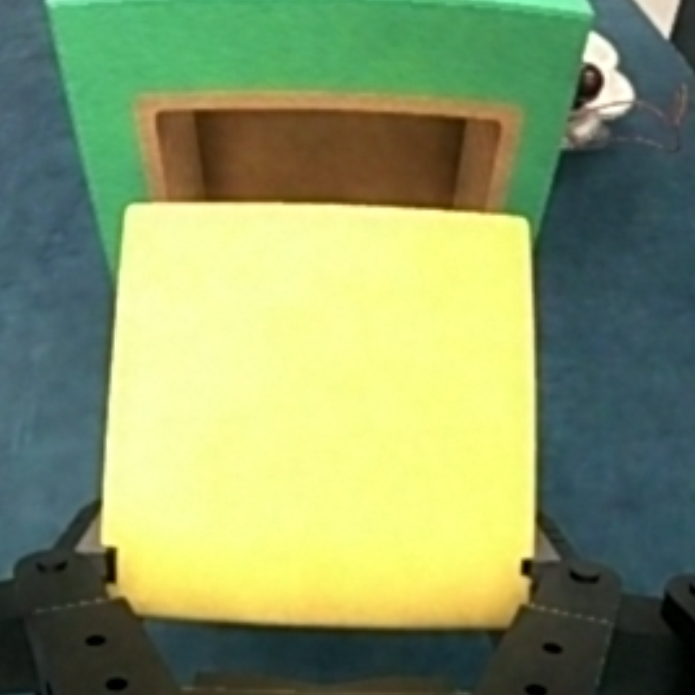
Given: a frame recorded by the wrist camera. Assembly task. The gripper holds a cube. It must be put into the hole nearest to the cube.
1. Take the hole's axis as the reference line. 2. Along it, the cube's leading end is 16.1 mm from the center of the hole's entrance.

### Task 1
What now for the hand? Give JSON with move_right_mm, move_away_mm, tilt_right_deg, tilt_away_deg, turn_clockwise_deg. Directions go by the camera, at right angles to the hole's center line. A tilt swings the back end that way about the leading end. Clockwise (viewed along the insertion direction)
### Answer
{"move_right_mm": 0.3, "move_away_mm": 4.8, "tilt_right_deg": -1, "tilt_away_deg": -25, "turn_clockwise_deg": -1}
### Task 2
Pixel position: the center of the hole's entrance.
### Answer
(325, 240)
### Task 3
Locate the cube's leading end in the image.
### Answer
(322, 274)
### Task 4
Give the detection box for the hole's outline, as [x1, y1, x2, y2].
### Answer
[152, 108, 504, 347]
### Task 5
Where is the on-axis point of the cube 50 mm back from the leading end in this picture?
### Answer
(316, 511)
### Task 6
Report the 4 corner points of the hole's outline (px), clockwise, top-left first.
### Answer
(152, 108), (504, 120), (454, 347), (190, 336)
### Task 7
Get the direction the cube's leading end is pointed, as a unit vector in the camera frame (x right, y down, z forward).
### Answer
[0.03, -0.99, 0.16]
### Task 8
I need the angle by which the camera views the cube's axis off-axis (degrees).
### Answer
70 deg
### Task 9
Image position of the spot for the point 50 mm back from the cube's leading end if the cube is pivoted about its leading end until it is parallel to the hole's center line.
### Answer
(312, 479)
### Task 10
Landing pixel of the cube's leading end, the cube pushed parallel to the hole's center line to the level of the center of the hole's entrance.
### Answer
(324, 225)
